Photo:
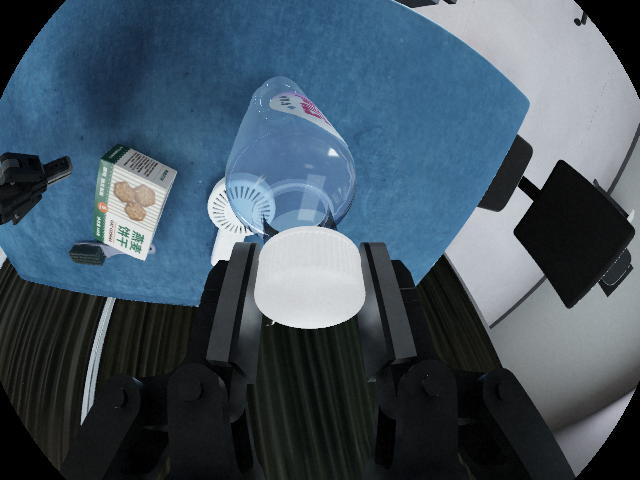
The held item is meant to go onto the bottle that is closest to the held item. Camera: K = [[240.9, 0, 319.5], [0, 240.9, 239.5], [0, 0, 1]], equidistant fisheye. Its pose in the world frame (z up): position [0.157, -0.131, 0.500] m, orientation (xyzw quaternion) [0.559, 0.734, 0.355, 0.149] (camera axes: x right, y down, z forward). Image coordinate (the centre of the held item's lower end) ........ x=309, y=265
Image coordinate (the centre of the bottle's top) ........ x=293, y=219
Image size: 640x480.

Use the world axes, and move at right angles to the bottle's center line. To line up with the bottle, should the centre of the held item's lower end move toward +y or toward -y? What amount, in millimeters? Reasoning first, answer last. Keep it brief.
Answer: Move to the right ≈ -2.7 mm, along [-0.40, 0.92, 0.00]
Move away from the viewer ≈ -0.7 mm, along [0.92, 0.40, 0.00]
y: -2.7 × 0.92 + -0.7 × 0.4 = -2.8 mm
So: -y, 2.8 mm
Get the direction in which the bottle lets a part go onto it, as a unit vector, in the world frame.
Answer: [0.00, 0.00, -1.00]
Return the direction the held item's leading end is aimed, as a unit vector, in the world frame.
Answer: [-0.02, 0.15, -0.99]
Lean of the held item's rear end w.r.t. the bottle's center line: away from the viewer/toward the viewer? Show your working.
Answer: Leading end at x=309, y=265
10 mm back along its center line: x=309, y=291
If it were straight, that would be at x=315, y=291
The difference has a component of 0.7 px toward the viewer
At about 1.89 px/mm, that's 0.7 / 1.89 = 0.4 mm
Its rear end leans asin(0.4 / 10) = 2° that way, so its leading end points away from the viewer
So: toward
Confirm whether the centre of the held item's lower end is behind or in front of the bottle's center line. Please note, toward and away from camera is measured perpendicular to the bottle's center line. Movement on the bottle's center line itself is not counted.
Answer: behind
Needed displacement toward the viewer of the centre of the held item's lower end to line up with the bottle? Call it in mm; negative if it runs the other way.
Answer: 0.7
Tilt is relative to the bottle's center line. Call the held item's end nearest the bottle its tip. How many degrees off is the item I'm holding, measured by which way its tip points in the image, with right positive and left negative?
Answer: 8°
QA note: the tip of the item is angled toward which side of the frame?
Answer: Right
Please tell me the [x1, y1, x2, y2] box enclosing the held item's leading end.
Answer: [259, 225, 360, 293]
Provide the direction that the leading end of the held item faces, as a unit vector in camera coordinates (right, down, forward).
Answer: [-0.03, -0.68, 0.73]
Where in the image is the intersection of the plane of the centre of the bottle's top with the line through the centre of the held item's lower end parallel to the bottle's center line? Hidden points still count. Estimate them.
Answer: x=300, y=219
